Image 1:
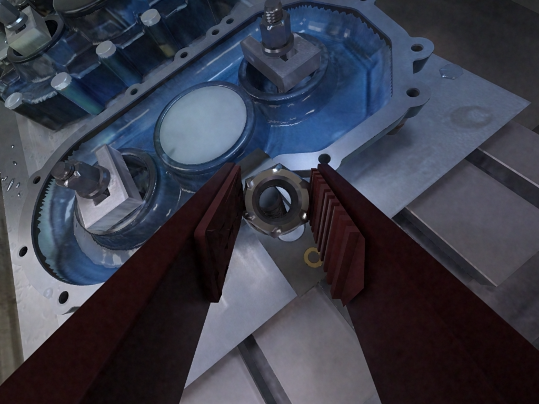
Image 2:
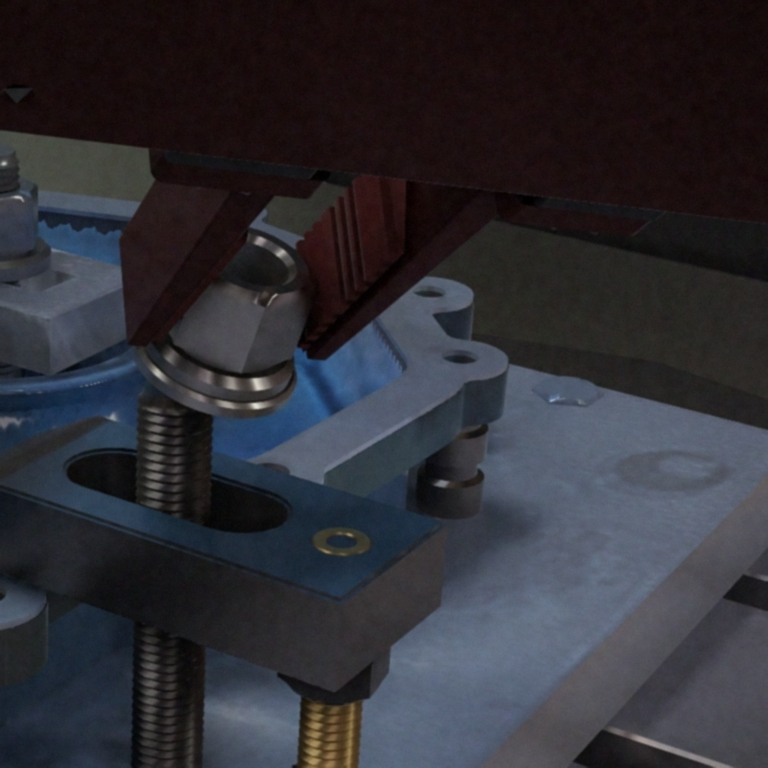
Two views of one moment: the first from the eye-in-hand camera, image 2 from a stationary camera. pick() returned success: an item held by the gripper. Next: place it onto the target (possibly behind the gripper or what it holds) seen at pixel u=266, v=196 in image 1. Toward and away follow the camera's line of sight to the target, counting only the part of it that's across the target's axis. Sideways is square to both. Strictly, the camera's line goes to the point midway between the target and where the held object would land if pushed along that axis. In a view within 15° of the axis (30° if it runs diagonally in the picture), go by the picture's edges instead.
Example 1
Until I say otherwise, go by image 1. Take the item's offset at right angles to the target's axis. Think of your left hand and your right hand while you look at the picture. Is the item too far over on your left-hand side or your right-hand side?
It's too far over on the right-hand side.

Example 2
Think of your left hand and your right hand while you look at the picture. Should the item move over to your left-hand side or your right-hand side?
It should move over to the left-hand side.

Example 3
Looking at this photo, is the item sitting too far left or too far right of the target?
It's sitting too far right.

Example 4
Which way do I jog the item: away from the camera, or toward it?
away

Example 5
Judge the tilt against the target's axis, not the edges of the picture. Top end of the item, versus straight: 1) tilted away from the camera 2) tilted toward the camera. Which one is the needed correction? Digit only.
1

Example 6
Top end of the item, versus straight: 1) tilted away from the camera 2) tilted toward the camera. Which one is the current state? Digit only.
2
